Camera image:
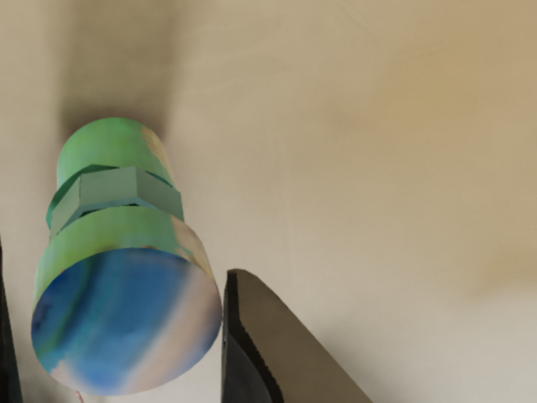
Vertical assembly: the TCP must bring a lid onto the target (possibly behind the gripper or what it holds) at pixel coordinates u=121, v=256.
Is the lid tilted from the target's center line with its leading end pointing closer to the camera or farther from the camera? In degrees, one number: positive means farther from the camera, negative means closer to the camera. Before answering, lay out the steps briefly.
If it were straight, the lid would be seen about 42° from end-on
It's seen about 36° from end-on
Its rear end leans 42 - 36 = 6° closer to the camera, so its leading end points farther from the camera
=> 6

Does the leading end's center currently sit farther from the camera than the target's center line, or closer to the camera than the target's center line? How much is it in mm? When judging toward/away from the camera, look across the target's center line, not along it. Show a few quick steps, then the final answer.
Leading end at [120, 282], target at [121, 256]
Gap along the axis ≈ 12.4 mm
Pushed straight on, it lands at [119, 238]
Its miss has a component of 18.1 px closer to the camera
Scale that way ≈ 4.04 px/mm
Offset = 18.1 / 4.04 = 4.5 mm
=> Closer, 4.5 mm

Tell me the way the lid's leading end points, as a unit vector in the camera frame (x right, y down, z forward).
[-0.02, -0.56, 0.83]

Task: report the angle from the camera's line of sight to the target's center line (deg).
40°

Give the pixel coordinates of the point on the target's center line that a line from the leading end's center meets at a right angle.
[122, 300]
